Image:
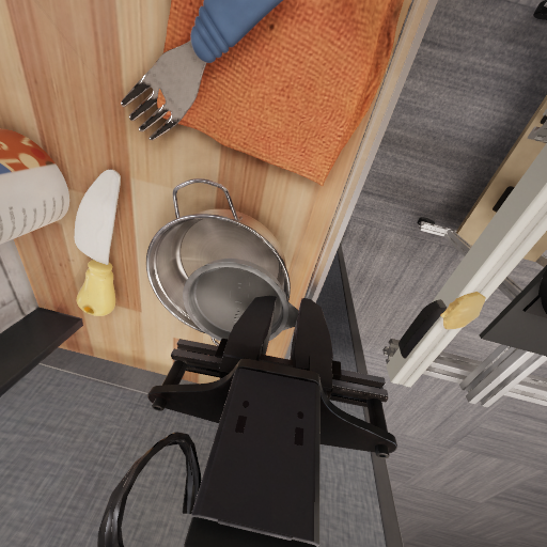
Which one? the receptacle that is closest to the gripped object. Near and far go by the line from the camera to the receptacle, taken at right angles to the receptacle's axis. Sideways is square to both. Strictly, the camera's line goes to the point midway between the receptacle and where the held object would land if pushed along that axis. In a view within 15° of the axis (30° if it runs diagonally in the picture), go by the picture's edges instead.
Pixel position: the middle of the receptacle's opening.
(216, 285)
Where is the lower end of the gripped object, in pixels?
(238, 300)
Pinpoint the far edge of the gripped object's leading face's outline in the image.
(222, 330)
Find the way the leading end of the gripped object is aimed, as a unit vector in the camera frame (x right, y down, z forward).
[0.14, -0.52, 0.84]
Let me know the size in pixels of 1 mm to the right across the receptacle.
1.5
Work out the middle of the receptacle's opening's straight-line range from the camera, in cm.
17.4 cm
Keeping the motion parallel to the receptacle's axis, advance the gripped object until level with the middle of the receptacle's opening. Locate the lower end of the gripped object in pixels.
(242, 290)
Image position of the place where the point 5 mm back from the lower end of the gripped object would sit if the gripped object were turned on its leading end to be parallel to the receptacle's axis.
(236, 305)
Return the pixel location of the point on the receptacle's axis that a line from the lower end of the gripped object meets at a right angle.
(211, 295)
